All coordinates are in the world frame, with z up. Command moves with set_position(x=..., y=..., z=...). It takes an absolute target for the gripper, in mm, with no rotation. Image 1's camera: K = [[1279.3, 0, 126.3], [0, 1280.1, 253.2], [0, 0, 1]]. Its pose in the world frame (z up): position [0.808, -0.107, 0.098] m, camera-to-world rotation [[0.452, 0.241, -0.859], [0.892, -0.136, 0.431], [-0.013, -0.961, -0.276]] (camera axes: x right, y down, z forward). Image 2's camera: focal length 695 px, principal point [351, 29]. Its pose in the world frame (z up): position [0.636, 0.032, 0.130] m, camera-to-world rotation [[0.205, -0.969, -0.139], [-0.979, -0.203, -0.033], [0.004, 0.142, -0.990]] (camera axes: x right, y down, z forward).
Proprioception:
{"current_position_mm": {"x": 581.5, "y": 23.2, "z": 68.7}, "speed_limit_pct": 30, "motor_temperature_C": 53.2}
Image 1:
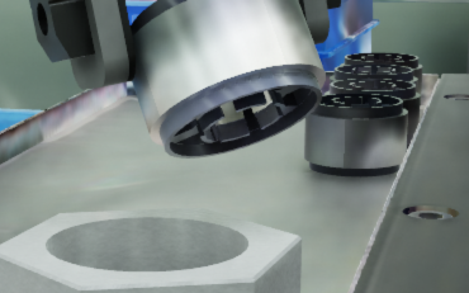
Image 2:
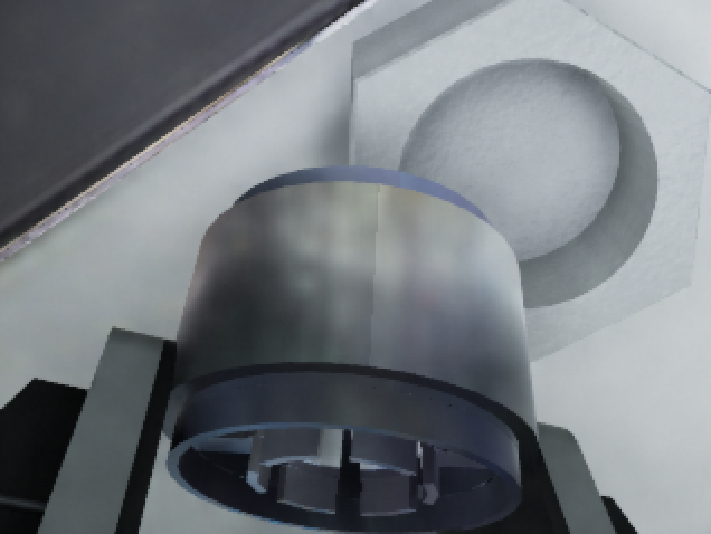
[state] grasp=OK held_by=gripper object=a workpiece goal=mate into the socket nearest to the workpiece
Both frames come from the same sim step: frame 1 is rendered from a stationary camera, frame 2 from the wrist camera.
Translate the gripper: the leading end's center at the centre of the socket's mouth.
set_position(x=586.8, y=-0.8, z=49.3)

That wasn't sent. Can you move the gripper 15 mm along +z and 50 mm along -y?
set_position(x=581.5, y=-26.8, z=83.7)

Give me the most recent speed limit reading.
30%
